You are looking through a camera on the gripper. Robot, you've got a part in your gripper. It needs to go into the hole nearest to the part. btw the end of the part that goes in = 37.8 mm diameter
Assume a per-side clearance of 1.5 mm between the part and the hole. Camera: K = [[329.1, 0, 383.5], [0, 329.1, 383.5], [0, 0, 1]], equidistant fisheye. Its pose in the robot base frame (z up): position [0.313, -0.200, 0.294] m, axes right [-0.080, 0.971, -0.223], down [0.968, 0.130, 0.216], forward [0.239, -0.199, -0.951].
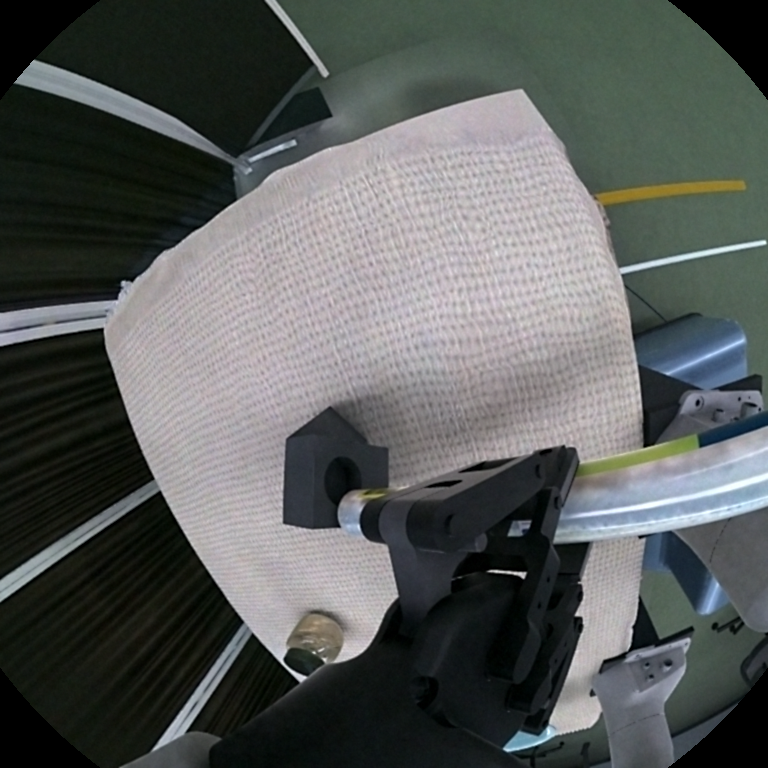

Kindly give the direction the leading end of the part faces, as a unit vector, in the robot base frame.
[0.48, -0.75, -0.44]

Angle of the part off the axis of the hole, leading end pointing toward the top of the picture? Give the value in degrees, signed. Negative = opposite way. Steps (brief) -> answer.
Leading end at [356, 513]
50 mm back along its center line: [402, 514]
If it were straight, that would be at [408, 516]
The difference has a component of 2.0 px toward the top of the picture
At about 1.43 px/mm, that's 2.0 / 1.43 = 1.4 mm
Its back end leans asin(1.4 / 50) = 2° that way, so its leading end points toward the bottom of the picture
Final answer: -2

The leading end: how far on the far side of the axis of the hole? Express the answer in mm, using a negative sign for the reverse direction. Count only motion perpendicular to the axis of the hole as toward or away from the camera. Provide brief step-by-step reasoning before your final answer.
Leading end at [356, 513], hole at [343, 481]
Gap along the axis ≈ 4.7 mm
Pushed straight in, it lands at [352, 513]
Its miss has a component of 9.1 px to the far side
Scale that way ≈ 0.9 px/mm
Offset = 9.1 / 0.9 = 10.1 mm
Final answer: +10.1

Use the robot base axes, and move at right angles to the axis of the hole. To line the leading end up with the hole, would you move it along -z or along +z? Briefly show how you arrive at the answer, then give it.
Move toward the bottom of the picture ≈ -25.0 mm, along [0.83, 0.18, 0.53]
Move to the far side ≈ -10.1 mm, along [0.38, 0.51, -0.77]
z: -25.0 × 0.53 + -10.1 × -0.77 = -5.5 mm
Final answer: -z

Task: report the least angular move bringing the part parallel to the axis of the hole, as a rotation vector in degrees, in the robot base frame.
[-6, -1, -6]

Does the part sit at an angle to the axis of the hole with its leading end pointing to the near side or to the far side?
far side
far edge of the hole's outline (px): [361, 483]
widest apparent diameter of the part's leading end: 47 px
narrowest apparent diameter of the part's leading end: 38 px
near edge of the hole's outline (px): [324, 480]
